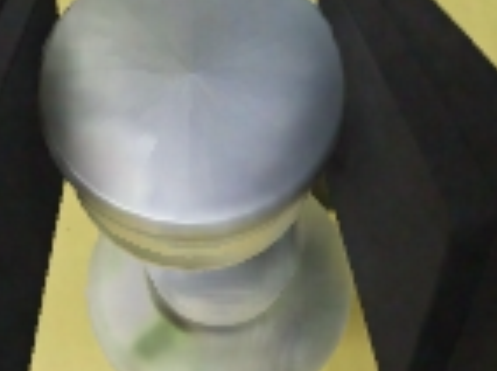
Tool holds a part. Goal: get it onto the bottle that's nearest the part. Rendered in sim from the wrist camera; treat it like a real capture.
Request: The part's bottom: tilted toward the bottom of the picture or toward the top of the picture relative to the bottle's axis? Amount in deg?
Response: 1.2° up

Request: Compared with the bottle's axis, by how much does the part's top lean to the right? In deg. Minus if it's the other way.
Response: +1.4

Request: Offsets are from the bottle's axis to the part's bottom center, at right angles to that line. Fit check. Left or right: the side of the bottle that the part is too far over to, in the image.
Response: Left

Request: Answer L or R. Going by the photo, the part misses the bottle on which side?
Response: L
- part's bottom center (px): (193, 153)
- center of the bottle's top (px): (221, 231)
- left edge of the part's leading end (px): (72, 153)
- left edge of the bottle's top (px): (136, 232)

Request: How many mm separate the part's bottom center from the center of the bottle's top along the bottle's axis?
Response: Can't tell exactly from nearly end-on: roughly 26 to 38 mm. A look from the side would help.
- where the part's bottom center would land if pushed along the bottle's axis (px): (198, 220)
